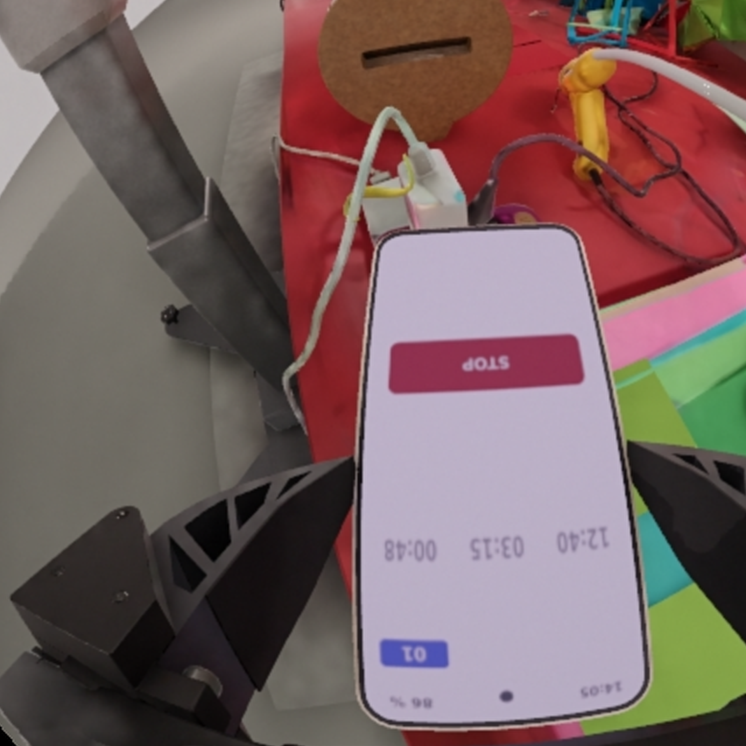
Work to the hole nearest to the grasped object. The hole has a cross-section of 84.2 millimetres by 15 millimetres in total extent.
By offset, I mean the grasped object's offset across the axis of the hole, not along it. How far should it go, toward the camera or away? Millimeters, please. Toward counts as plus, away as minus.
-3.5 mm
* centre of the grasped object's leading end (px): (477, 232)
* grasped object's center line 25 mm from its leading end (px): (480, 282)
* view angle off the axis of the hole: 22 degrees
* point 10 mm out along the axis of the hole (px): (417, 56)
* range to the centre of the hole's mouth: 35.0 cm

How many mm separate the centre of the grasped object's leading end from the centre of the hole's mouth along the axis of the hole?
Can't tell exactly from this far: roughly 176 to 212 mm. A closer look would help.
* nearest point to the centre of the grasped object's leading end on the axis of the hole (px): (452, 243)
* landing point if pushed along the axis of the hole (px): (429, 44)
